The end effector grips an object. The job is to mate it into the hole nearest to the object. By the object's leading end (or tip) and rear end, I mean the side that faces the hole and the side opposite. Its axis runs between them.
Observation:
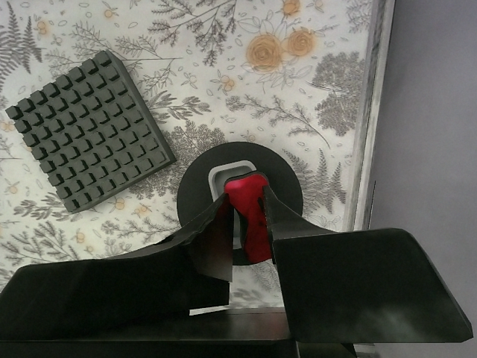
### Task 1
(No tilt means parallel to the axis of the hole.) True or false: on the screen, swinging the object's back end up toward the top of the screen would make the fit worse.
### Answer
False
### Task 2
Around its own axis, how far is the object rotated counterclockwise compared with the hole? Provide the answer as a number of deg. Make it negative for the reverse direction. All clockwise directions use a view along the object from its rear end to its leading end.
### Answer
3
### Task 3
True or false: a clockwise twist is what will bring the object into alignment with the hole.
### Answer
True
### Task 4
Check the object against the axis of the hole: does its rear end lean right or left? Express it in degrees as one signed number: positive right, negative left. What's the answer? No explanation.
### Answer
0
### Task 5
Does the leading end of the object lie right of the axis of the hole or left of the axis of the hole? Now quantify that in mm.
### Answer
Right, 14 mm
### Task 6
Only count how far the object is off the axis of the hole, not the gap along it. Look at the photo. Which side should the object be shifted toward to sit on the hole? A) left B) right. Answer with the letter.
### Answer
A
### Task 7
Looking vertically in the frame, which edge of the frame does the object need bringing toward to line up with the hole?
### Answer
The top edge
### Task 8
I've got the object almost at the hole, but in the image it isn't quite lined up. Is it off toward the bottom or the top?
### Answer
bottom
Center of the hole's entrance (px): (239, 205)
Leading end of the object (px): (253, 211)
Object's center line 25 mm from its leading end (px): (255, 222)
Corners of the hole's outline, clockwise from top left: (209, 173), (252, 163), (268, 237), (227, 246)
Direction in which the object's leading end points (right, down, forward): [0.03, -0.19, 0.98]
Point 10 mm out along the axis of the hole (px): (239, 208)
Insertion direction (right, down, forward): [0.02, -0.09, 1.00]
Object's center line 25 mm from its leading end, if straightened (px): (255, 220)
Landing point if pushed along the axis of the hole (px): (253, 208)
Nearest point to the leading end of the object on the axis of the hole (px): (239, 208)
